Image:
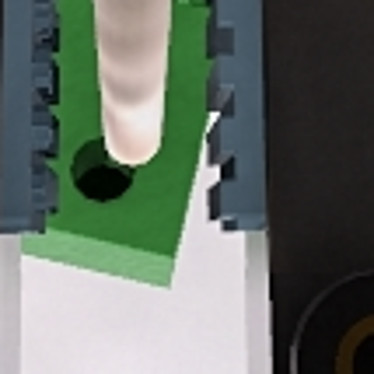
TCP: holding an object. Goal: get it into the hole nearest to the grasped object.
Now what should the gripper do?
Tilt the object's tail end 6.4° down in the image, pivoting on its leading end. Shift the object 5 mm left and 3 mm up in the image. Then push it straight in.
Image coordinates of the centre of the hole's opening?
(103, 169)
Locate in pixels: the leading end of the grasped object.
(132, 138)
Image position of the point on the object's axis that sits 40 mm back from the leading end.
(132, 31)
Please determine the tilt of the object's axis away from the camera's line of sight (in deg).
20.1°
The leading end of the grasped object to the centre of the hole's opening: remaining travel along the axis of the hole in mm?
Unclear when looking along the axis: roughly 6 to 37 mm. A look from the side would help.
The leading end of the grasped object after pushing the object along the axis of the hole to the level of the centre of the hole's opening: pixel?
(130, 185)
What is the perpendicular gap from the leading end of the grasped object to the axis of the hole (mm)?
6 mm
